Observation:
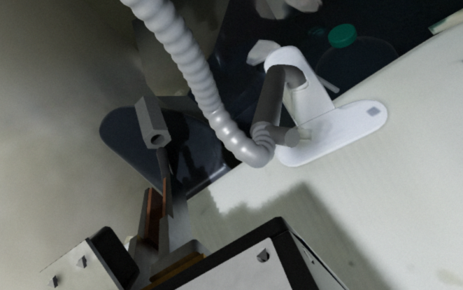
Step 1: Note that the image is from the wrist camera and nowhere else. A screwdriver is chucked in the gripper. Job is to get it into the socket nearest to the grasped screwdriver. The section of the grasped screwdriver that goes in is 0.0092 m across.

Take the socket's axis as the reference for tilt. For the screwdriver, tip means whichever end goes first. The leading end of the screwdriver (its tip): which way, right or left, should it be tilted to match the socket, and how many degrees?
Left, 4°

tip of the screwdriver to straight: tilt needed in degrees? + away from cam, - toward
-6°

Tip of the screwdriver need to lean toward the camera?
Yes

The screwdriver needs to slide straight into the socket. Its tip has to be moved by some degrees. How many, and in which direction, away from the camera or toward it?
6 degrees, toward the camera.
